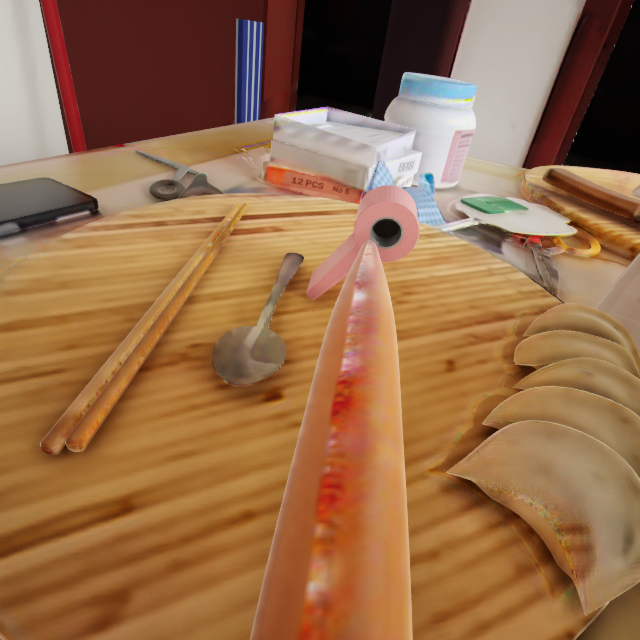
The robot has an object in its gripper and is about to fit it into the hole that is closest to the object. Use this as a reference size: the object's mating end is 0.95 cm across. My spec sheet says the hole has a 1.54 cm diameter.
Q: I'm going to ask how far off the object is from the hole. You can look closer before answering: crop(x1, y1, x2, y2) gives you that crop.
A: crop(320, 180, 440, 300)
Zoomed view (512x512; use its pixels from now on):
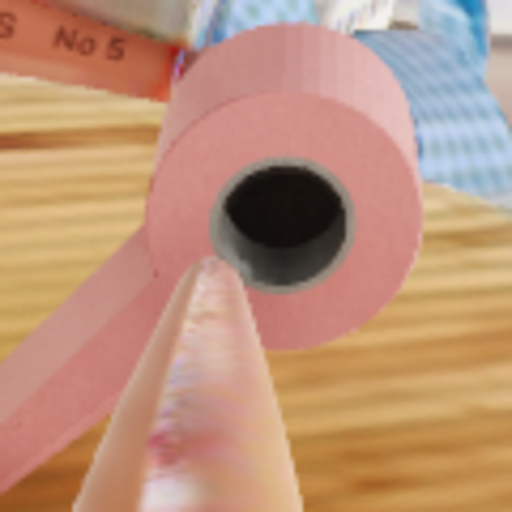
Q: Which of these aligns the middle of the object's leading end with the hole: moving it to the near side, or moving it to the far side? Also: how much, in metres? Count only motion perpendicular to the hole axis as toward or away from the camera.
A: near side, 0.0025 m
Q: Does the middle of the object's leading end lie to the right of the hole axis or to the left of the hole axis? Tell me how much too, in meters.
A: left, 0.0078 m
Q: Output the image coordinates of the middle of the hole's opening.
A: (282, 226)
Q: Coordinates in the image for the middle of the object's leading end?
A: (212, 275)
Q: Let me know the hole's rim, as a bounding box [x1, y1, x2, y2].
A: [218, 165, 346, 285]
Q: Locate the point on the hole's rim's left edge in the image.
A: (218, 223)
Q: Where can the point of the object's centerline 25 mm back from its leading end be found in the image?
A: (202, 366)
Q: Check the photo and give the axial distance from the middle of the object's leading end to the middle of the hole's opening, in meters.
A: 0.0102 m
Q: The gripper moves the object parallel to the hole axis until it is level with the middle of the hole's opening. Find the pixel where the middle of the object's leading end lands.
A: (216, 242)
